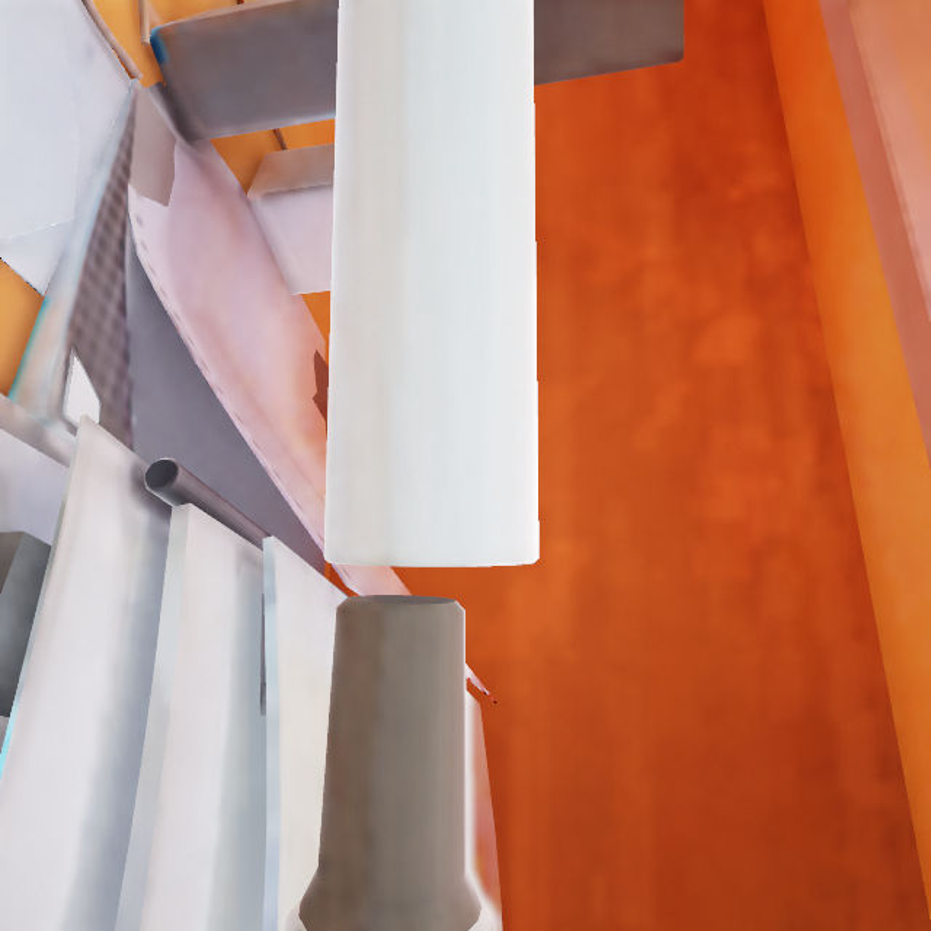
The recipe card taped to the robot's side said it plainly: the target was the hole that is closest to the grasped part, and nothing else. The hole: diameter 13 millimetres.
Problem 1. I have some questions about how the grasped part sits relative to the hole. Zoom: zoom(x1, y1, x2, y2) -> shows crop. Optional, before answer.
zoom(120, 391, 660, 931)
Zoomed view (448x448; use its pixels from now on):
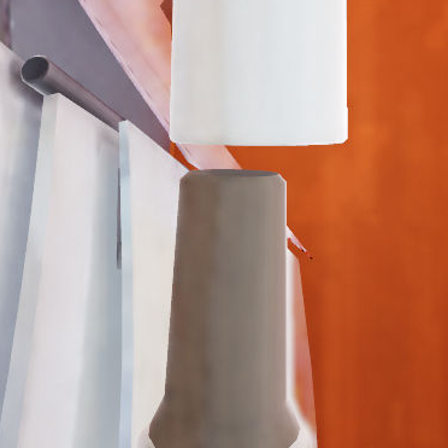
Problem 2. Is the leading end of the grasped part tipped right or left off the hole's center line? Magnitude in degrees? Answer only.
Right, 1.8 deg
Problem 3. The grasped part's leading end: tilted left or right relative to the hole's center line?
Right
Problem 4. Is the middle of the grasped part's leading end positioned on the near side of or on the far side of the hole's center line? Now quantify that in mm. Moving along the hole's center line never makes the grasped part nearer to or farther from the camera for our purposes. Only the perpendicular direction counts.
Can't tell exactly from this view: probably between 13 mm to the near side and 2 mm to the near side. A closer look or another angle would help.
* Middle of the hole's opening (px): [259, 140]
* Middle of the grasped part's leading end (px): [233, 172]
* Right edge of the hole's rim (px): [335, 140]
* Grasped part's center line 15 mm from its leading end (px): [226, 374]
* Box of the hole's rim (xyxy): [181, 138, 334, 143]
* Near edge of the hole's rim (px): [260, 143]
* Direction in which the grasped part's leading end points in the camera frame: [0.03, -1.00, 0.09]
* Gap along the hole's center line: 2 mm
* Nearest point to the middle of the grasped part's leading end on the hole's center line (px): [259, 167]
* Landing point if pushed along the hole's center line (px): [233, 142]
